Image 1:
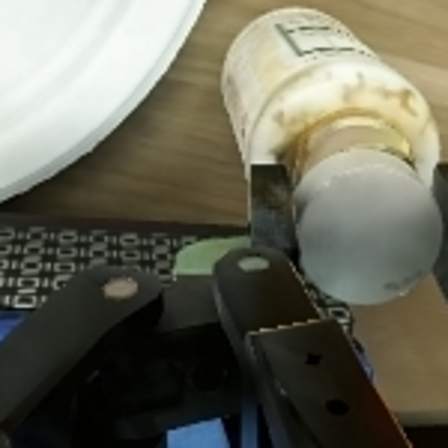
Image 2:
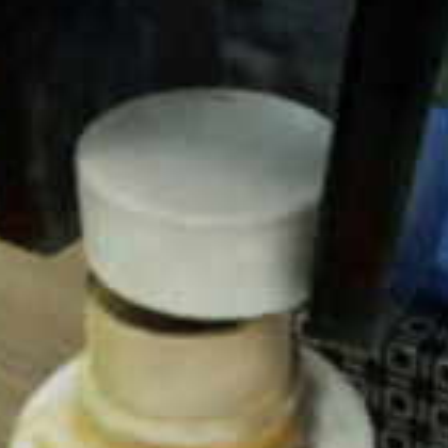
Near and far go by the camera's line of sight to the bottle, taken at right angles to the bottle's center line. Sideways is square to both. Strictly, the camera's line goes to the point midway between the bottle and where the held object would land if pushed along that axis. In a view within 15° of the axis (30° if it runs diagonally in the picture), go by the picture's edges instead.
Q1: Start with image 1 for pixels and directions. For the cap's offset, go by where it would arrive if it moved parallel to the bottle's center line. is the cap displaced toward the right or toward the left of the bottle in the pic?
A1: toward the left
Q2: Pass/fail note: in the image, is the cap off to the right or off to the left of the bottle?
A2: Off to the left
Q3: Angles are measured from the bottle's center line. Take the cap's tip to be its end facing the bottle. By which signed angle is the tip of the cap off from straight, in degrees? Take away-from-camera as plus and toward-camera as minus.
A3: +5°
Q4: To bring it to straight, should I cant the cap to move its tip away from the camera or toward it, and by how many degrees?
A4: Tip toward the camera, 5°
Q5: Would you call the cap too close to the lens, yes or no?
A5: No
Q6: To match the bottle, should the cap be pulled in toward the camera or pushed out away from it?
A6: Pulled in
